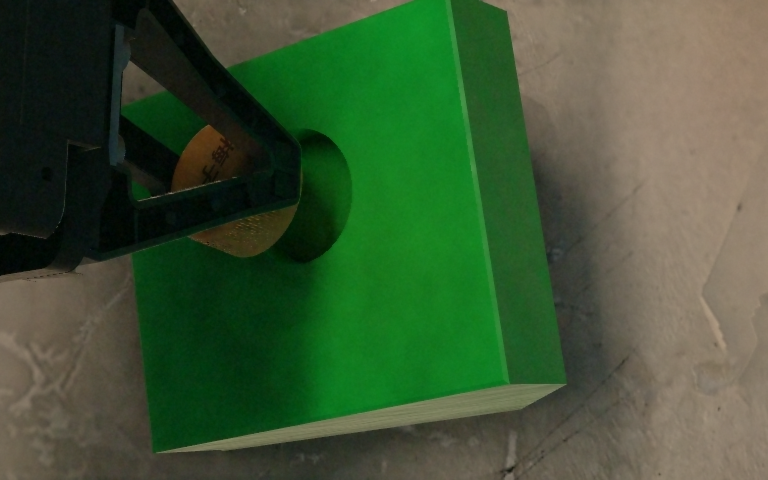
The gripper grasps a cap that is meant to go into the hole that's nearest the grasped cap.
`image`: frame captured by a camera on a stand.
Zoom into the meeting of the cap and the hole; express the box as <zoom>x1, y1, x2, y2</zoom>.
<zoom>150, 60, 400, 310</zoom>
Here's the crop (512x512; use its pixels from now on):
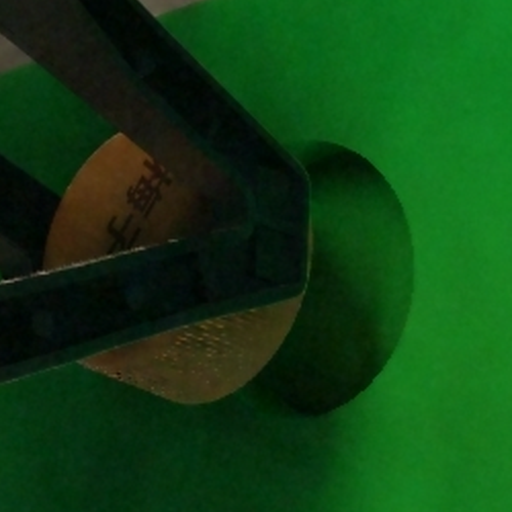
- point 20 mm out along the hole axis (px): (190, 260)
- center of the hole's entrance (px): (300, 279)
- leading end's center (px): (220, 279)
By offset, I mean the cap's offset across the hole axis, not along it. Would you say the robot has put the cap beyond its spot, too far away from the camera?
Yes
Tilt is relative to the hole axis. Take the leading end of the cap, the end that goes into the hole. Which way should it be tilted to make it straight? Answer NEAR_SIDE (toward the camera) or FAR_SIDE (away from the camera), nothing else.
FAR_SIDE
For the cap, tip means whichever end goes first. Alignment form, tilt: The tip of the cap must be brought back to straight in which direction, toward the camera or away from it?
The tip must be brought back 10° away from the camera.
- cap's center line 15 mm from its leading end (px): (124, 239)
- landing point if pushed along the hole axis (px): (248, 283)
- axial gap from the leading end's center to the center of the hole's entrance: 5 mm
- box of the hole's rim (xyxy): [191, 140, 413, 418]
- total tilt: 15°
